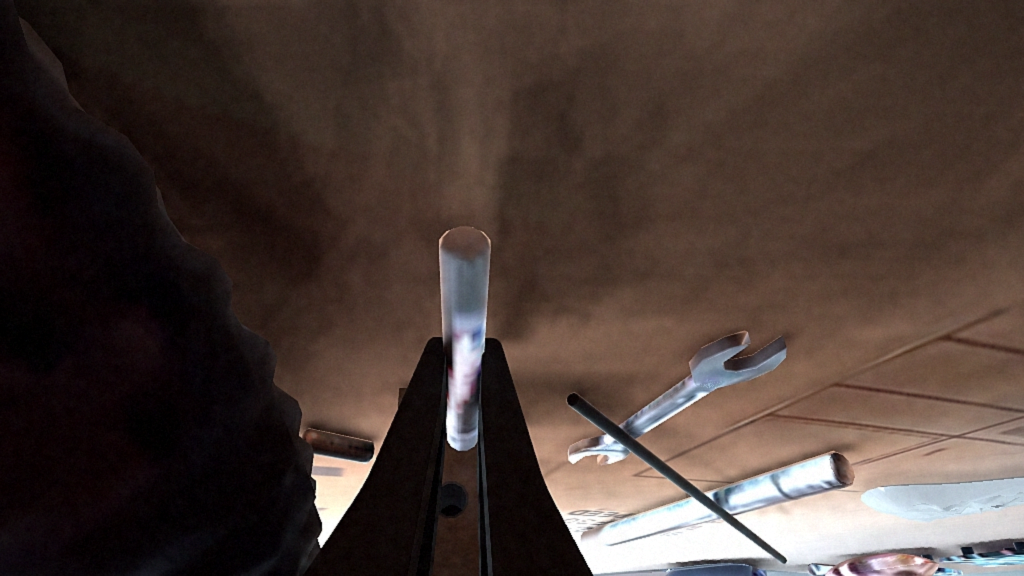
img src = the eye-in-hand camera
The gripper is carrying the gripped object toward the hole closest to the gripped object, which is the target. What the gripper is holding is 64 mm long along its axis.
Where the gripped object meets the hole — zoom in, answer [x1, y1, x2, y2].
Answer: [360, 360, 560, 560]
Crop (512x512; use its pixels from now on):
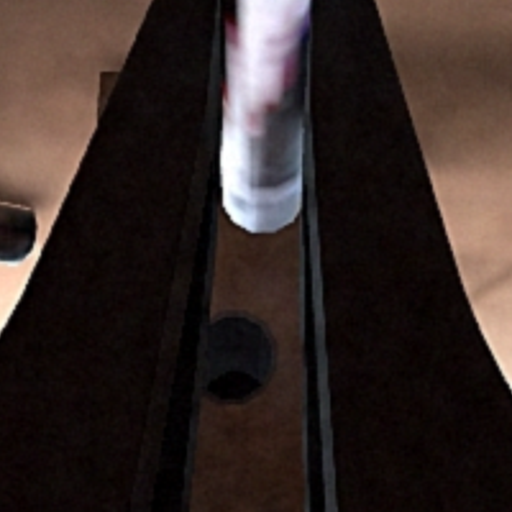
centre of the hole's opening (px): [232, 357]
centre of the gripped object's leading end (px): [263, 198]
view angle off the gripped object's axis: 25°
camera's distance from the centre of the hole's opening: 14.8 cm
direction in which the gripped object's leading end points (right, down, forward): [-0.08, 0.65, 0.75]

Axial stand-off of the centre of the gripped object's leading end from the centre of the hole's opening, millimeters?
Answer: Can't tell exactly when looking along the axis: about 16 to 31 mm. A look from the side would help.
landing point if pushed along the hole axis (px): [260, 270]

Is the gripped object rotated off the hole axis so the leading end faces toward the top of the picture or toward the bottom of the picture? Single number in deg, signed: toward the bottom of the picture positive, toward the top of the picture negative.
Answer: 8

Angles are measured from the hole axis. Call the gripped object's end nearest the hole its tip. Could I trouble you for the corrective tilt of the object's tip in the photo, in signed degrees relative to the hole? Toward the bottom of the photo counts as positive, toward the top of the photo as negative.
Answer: -8°

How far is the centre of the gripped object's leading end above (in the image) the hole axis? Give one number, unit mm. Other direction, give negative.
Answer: 9

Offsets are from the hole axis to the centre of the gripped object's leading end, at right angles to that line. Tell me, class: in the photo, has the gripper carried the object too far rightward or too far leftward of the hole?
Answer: It has carried it too far rightward.

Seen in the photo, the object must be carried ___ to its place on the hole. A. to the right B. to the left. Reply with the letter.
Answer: B
